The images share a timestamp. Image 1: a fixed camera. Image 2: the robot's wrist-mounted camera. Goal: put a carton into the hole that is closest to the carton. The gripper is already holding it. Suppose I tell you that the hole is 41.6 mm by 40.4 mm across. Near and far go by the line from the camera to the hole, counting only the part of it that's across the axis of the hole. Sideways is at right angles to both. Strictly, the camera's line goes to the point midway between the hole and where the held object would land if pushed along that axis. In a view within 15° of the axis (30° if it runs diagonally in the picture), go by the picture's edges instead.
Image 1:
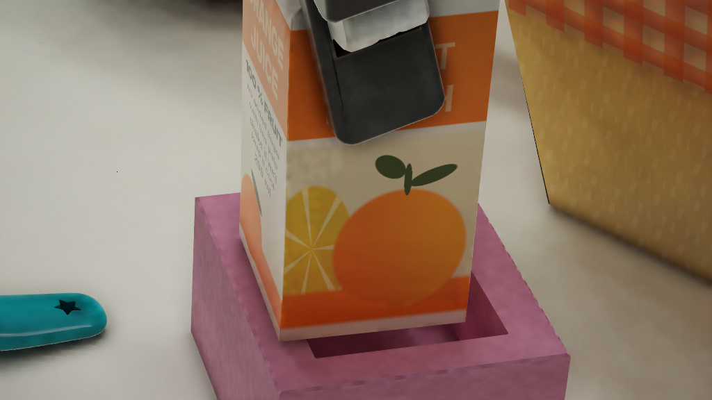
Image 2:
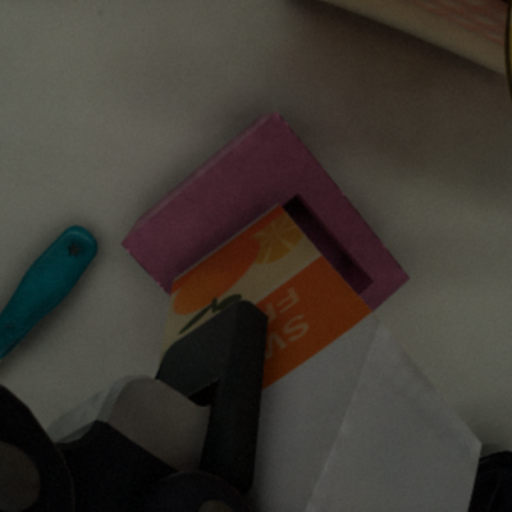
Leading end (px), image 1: x=349, y=276
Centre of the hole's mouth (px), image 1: x=382, y=289
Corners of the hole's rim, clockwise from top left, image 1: x=262, y=246, x=446, y=225, x=508, y=334, x=313, y=359
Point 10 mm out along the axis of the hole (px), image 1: x=386, y=249
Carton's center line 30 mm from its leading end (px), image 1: x=358, y=158
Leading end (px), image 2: x=263, y=286
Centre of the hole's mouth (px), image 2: x=286, y=282
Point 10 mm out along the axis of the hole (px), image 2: x=293, y=294
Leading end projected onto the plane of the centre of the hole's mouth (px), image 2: x=263, y=285
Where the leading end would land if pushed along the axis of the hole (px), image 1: x=349, y=280

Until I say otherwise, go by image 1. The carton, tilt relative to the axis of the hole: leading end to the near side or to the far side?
Far side

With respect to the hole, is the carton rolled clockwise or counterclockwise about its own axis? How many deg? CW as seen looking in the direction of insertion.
Clockwise, 2.1°

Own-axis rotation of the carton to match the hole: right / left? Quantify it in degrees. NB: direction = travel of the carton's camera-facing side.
Right, 2.1°

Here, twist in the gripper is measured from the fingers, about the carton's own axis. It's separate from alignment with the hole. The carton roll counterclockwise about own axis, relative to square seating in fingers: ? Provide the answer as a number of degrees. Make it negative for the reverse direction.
-5.7

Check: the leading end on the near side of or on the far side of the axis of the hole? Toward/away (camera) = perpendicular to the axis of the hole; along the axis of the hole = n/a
Far side

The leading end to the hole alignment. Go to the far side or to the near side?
Near side

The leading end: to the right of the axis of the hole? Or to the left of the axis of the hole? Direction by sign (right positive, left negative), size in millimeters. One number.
-7.1

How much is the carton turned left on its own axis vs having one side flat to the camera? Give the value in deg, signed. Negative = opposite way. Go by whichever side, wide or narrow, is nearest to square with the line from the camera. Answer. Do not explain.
-16.8
